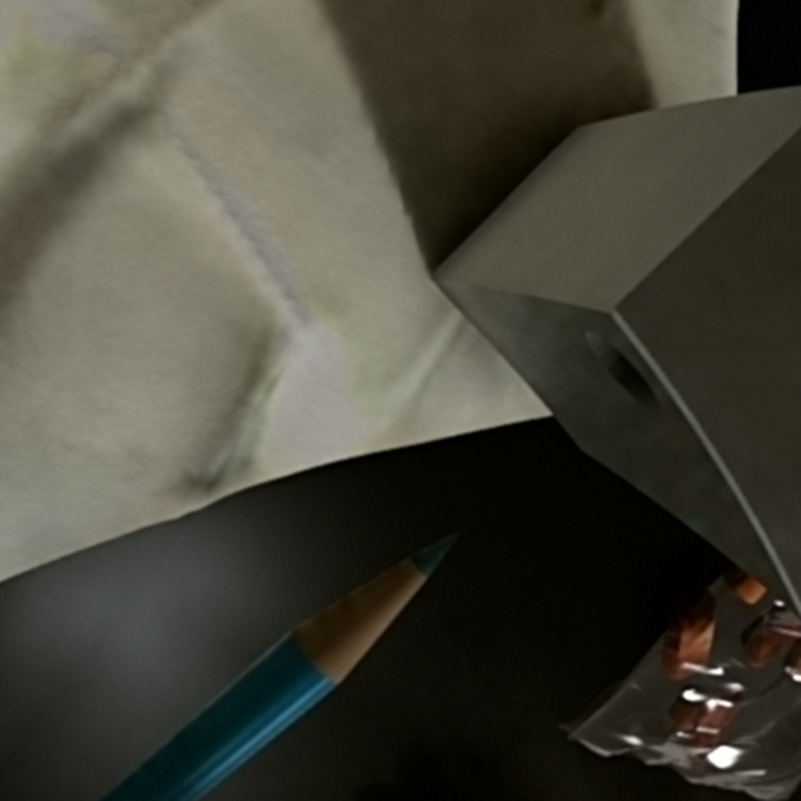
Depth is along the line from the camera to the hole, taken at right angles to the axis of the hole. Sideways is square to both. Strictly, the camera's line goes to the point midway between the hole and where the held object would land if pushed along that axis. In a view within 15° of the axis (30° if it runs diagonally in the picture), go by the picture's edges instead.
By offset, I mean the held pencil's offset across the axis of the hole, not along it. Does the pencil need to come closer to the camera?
Yes.
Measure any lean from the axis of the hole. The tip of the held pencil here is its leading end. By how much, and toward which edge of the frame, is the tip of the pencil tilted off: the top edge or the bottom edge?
2° toward the bottom edge
